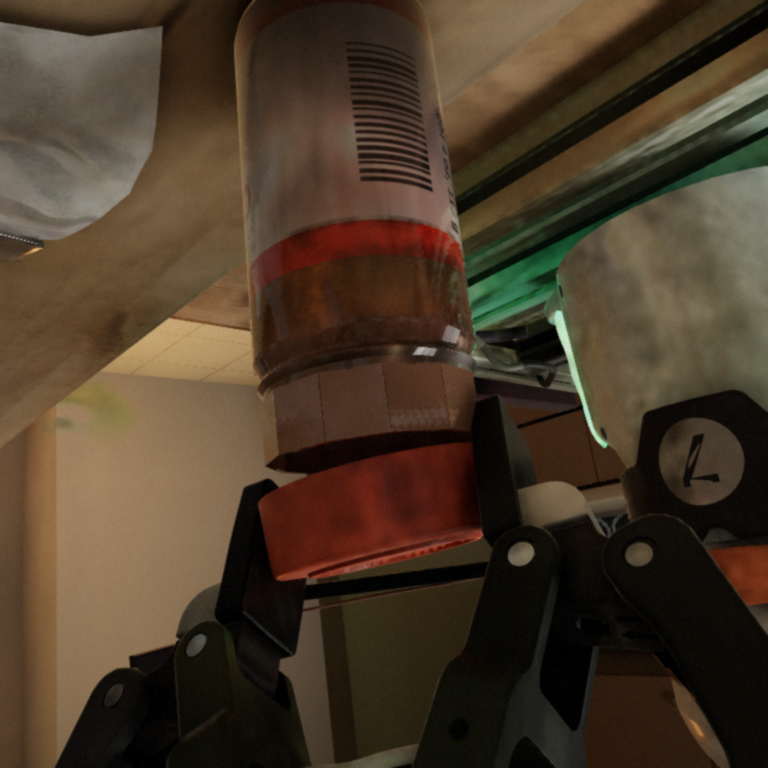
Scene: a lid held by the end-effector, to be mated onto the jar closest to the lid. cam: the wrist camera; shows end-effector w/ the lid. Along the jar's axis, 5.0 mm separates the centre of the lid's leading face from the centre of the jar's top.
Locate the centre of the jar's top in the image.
(376, 454)
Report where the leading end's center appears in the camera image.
(379, 478)
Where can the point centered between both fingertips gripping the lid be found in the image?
(385, 458)
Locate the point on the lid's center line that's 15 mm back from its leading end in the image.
(394, 542)
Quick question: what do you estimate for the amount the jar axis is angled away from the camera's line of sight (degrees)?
80.8°
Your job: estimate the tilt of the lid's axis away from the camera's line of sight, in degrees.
81.2°
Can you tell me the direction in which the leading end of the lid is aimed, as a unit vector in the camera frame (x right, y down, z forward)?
[-0.23, -0.93, 0.28]
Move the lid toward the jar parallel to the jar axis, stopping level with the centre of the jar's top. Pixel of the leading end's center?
(376, 457)
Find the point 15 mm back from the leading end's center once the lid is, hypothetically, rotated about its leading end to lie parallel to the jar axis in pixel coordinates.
(387, 544)
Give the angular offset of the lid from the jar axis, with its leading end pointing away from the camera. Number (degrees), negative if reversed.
1.6
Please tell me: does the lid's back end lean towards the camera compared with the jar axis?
Yes
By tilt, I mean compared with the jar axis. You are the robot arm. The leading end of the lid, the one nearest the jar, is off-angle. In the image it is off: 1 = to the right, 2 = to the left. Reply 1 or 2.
2
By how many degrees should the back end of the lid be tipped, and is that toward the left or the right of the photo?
6.0°, toward the left.
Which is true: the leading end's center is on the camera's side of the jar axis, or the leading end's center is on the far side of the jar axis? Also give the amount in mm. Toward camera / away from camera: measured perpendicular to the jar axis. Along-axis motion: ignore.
Far side, 3.8 mm
